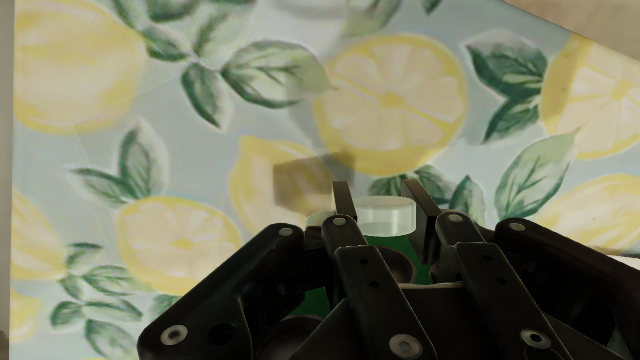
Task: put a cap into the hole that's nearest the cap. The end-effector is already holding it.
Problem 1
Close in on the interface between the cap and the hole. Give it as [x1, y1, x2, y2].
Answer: [300, 180, 470, 350]
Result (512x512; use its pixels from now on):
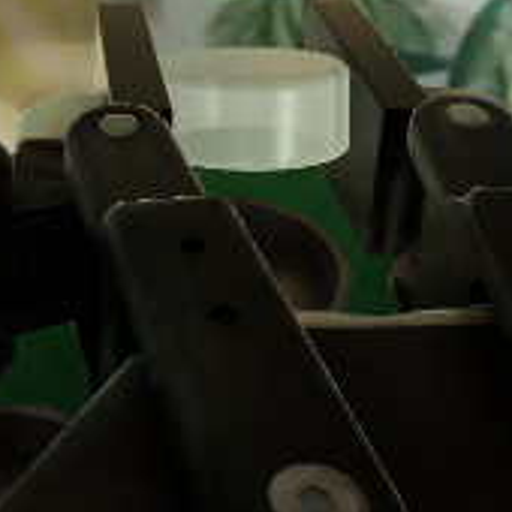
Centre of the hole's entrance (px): [235, 263]
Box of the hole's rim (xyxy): [133, 201, 340, 337]
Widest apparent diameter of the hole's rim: 207 px
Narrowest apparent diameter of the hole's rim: 134 px
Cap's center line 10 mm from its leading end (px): [246, 75]
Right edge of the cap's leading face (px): [350, 148]
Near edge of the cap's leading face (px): [242, 172]
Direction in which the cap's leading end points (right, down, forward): [0.03, 0.99, 0.11]
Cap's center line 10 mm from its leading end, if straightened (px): [250, 84]
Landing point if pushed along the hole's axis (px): [238, 277]
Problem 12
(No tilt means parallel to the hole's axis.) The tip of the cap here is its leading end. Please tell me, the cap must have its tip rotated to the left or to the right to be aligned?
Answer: To the left.
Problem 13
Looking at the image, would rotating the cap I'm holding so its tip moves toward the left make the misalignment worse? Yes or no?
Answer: No
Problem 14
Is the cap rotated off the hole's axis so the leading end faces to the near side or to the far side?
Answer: Near side
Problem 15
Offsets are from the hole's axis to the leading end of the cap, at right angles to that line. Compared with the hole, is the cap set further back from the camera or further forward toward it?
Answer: Further forward
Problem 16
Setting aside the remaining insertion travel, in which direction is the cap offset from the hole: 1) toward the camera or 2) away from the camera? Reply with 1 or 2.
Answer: 1
